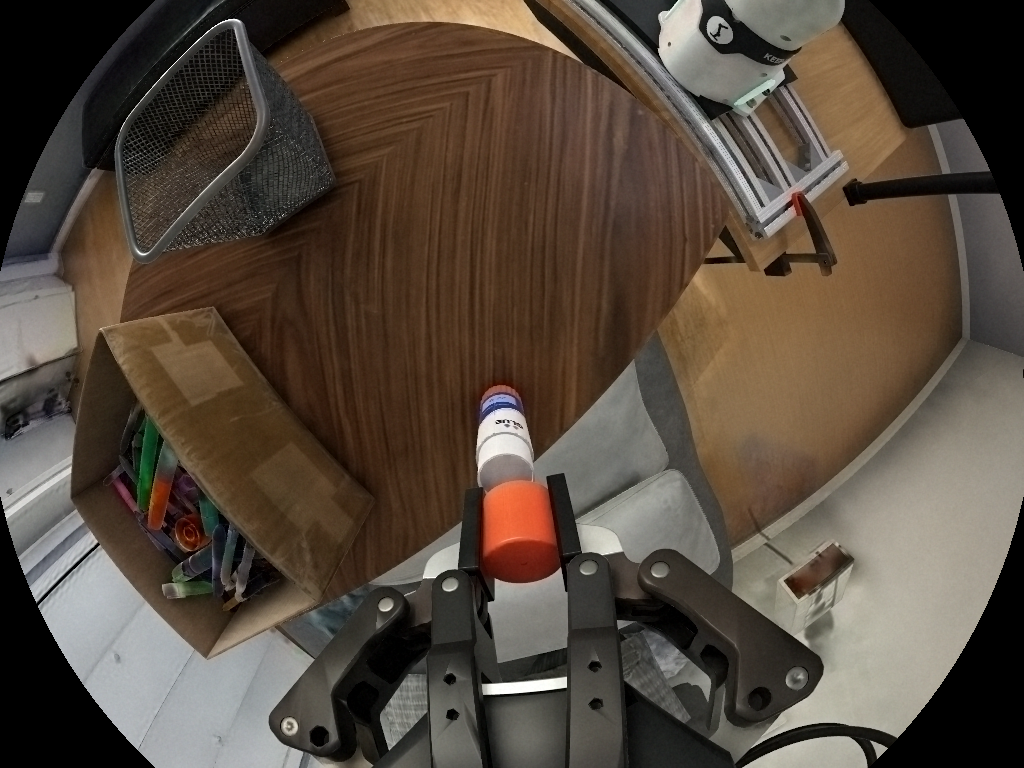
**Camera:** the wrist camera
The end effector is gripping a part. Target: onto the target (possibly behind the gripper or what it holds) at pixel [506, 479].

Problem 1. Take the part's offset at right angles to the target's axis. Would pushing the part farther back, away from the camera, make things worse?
Yes
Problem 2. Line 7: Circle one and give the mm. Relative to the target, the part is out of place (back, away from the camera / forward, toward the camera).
Back, away from the camera, 3.7 mm
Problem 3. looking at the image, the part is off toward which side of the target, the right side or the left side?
the right side
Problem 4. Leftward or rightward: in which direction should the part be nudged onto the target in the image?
Leftward
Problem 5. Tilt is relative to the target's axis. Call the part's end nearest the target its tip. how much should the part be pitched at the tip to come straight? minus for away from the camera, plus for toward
-13°
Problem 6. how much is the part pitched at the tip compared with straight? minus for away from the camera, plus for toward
+13°
